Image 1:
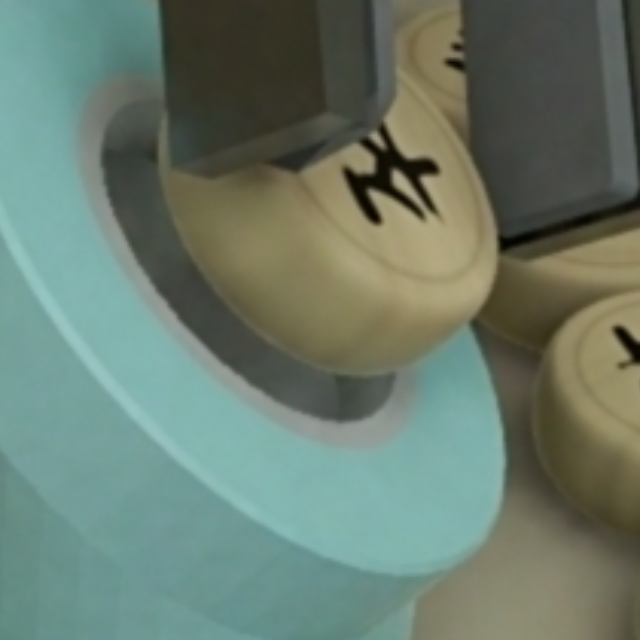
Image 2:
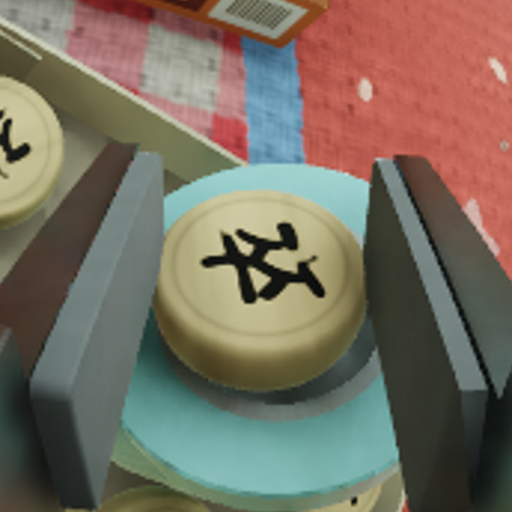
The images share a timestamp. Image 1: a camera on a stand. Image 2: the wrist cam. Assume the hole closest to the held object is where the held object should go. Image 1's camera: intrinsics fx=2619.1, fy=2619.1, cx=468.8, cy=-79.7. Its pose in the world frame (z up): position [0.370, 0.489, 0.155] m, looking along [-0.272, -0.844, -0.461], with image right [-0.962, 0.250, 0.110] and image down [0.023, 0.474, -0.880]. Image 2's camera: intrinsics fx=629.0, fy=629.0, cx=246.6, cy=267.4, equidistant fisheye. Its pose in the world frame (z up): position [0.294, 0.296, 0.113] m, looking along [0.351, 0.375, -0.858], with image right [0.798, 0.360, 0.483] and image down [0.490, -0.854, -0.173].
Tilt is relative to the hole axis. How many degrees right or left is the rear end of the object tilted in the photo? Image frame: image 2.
5° right.

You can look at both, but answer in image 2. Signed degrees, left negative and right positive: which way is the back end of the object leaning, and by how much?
+5°

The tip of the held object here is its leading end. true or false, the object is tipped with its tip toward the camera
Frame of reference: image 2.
true

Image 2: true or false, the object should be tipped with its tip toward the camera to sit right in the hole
false

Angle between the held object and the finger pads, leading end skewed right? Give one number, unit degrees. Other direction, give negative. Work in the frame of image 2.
0

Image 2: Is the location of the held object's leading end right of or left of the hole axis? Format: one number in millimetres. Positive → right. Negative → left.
-2.9
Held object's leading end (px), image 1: (282, 233)
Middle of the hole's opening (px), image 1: (252, 255)
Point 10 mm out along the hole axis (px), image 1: (342, 177)
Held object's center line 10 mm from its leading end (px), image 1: (368, 163)
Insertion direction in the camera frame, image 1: [-0.70, 0.64, 0.32]
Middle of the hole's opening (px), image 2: (278, 304)
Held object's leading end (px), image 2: (258, 309)
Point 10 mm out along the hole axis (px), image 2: (277, 265)
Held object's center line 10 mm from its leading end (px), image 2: (261, 264)
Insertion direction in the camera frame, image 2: [0.05, 0.55, 0.83]
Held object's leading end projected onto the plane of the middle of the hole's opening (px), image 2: (258, 315)
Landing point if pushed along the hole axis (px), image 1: (269, 245)
